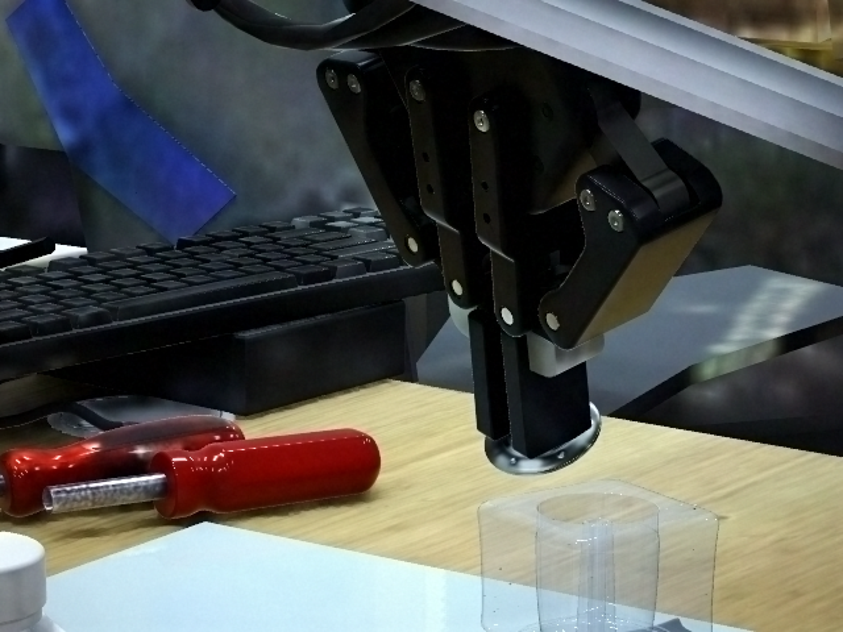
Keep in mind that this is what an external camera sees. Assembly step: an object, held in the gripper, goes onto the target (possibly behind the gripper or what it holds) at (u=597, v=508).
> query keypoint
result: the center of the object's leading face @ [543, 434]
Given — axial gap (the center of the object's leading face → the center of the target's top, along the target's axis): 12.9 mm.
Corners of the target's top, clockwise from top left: [471, 501], [614, 475], [725, 514], [580, 542]
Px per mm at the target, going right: 3.9
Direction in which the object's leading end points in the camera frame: [0.28, 0.75, 0.59]
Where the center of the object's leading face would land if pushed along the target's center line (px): [542, 482]

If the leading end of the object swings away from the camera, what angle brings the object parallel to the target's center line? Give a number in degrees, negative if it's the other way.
-27.0

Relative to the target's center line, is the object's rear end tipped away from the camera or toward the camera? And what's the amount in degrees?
27.0° toward

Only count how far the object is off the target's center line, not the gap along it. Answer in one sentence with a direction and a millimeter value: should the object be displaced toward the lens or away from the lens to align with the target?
It should be displaced 24.5 mm toward the lens.

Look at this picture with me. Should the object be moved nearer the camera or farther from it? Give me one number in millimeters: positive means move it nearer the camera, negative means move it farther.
+24.5 mm

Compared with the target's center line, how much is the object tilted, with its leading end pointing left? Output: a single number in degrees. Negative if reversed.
-15.2

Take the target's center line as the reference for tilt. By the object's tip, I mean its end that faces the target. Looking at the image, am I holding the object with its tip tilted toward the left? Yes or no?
No

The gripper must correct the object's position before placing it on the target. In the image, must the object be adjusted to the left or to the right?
To the right

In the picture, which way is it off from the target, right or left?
left
